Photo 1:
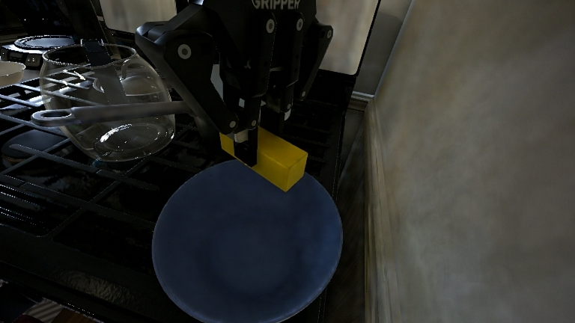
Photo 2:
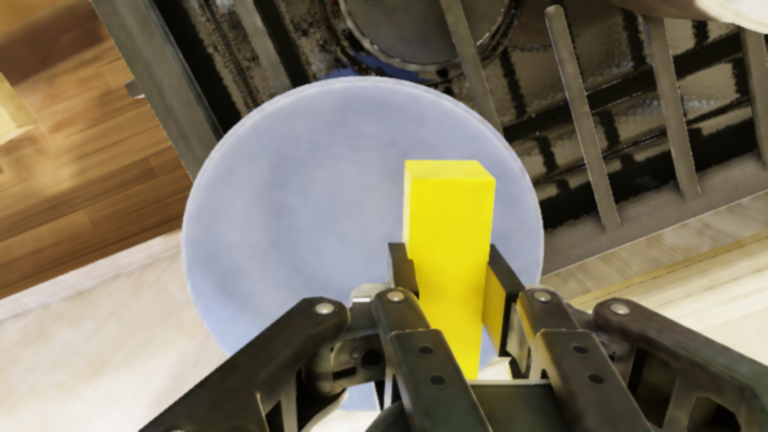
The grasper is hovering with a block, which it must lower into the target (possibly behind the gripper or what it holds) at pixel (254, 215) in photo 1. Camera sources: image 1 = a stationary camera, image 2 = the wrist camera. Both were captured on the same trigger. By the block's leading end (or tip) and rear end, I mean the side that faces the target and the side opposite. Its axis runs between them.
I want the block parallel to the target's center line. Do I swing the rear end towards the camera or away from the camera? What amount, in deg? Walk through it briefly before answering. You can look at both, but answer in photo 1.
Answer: Leading end at (260, 161)
20 mm back along its center line: (260, 145)
If it were straight, that would be at (261, 144)
The difference has a component of 0.3 px towards the camera
At about 0.68 px/mm, that's 0.3 / 0.68 = 0.4 mm
Its rear end leans asin(0.4 / 20) = 1° that way, so its leading end points away from the camera
So: away, 1°
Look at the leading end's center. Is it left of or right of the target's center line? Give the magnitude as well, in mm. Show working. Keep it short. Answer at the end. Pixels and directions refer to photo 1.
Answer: Leading end at (260, 161), target at (254, 215)
Gap along the axis ≈ 40.7 mm
Pushed straight in, it lands at (259, 190)
Its miss has a component of 5.2 px right
Scale that way ≈ 1.0 px/mm
Offset = 5.2 / 1.0 = 5.2 mm
So: right, 5.2 mm
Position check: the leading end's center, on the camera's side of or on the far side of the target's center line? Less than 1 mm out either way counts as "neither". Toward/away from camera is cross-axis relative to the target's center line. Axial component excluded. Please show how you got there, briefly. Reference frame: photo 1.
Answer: Photo 1: leading end at (260, 161), target at (254, 215)
Photo 2: leading end at (435, 264), target at (365, 263)
Let g be the gap along the axis, d the offset away from photo 1's camera, and s the offset to the right in photo 1
s ≈ 5.2 mm
In photo 1 it looks 48.6 mm out along the axis: 0.56 g + 0.83 d - 0.02 s = 48.6
In photo 2 it looks 0.9 mm out along the axis: 0.41 g - 0.61 d + 0.68 s = 0.9
Solving: g = 40.4 mm, d = 31.4 mm
So: far side
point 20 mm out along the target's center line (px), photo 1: (254, 202)
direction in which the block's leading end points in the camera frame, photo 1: [-0.10, 0.74, 0.67]
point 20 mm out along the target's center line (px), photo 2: (366, 282)
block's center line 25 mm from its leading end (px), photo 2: (445, 295)
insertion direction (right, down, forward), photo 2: [-0.05, -0.31, 0.95]
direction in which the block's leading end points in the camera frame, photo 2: [-0.03, -0.32, 0.95]
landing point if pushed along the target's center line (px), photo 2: (422, 228)
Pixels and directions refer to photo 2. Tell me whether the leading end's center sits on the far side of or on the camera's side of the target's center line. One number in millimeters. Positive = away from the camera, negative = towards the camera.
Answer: -12.7
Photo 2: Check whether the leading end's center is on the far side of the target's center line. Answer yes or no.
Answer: no
